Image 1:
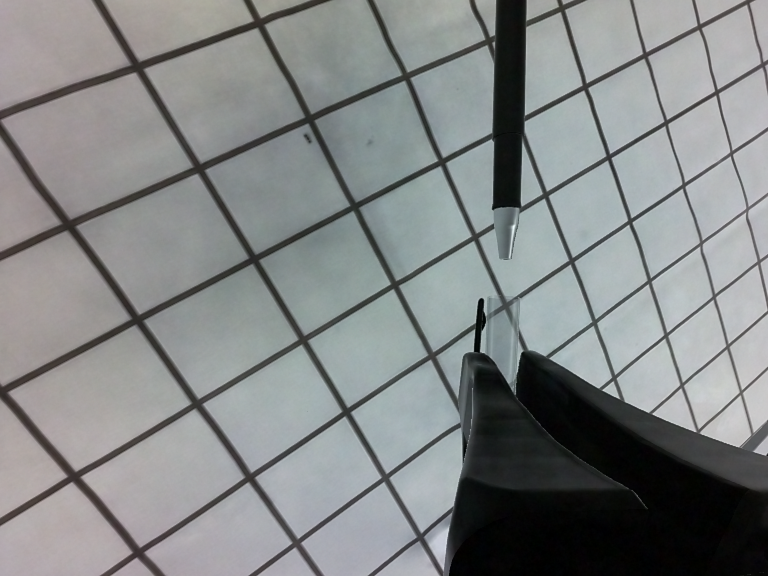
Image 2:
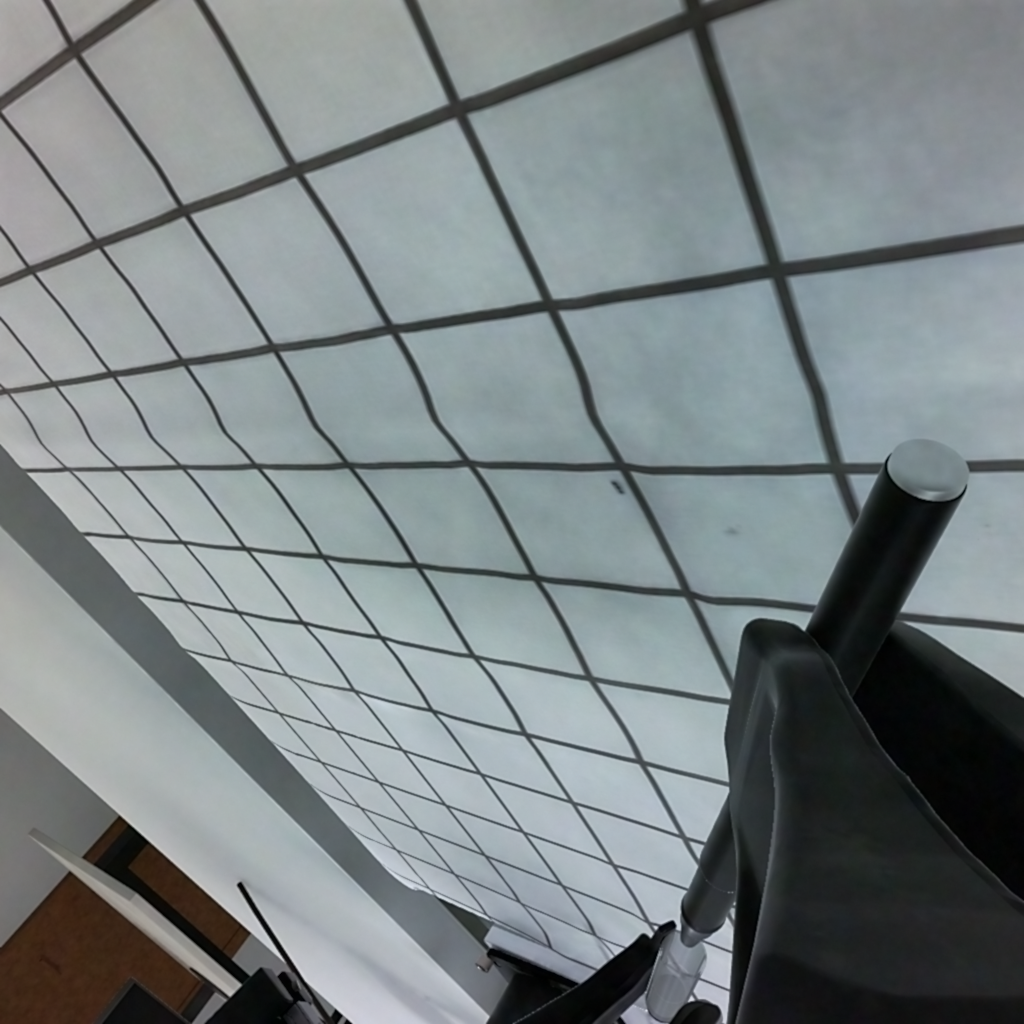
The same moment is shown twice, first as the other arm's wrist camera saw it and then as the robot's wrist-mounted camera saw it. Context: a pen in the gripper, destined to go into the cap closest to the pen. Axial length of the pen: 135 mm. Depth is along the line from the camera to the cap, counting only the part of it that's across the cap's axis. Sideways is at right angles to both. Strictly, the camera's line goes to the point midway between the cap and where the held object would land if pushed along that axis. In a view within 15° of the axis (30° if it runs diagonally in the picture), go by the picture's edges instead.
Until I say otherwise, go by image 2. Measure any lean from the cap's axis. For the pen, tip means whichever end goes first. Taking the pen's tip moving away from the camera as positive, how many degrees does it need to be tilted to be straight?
4.3°
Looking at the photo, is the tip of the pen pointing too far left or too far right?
It's pointing too far left.
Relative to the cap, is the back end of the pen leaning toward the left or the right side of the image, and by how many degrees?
Toward the right side, 1.9 degrees
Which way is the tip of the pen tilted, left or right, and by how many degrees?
Left, 1.9 degrees
